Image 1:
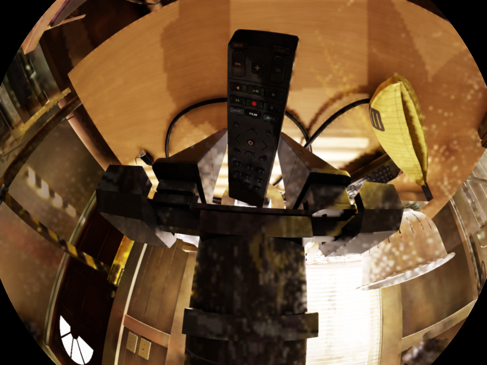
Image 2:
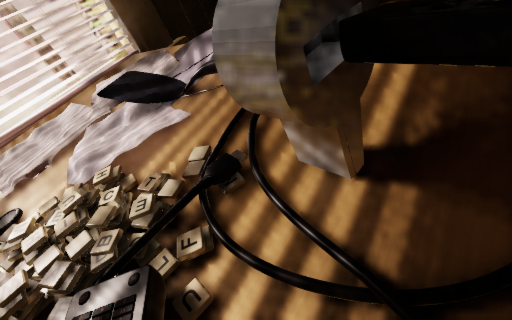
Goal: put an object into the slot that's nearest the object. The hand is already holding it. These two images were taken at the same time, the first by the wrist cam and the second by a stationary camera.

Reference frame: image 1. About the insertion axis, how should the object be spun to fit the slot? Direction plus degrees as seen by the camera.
CCW 12°

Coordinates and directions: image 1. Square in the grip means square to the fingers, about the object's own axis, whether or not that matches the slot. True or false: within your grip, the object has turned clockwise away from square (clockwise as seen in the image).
True

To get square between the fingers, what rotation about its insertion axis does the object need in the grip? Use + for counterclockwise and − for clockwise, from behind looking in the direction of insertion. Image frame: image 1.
18°

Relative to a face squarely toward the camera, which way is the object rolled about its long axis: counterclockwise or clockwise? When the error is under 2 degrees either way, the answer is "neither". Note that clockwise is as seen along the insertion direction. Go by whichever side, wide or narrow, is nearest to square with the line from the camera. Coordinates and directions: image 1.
Clockwise

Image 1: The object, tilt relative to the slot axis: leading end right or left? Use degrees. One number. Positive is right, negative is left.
1

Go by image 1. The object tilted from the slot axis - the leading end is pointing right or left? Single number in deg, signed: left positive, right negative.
-1
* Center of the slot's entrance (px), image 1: (253, 202)
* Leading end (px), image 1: (247, 197)
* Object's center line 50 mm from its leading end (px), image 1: (250, 170)
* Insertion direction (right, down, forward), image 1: [-0.07, 0.63, 0.77]
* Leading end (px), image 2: (363, 31)
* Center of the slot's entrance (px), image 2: (337, 42)
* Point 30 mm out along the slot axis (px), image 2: (401, 41)
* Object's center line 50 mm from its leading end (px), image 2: (500, 23)
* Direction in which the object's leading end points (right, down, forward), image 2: [-0.68, -0.26, 0.69]
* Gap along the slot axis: 8.8 mm
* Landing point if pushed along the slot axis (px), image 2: (346, 32)
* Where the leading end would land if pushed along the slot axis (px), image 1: (246, 201)

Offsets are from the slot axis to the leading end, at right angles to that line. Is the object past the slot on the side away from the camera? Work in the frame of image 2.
Yes

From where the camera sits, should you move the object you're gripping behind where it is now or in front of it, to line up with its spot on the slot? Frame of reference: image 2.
In front
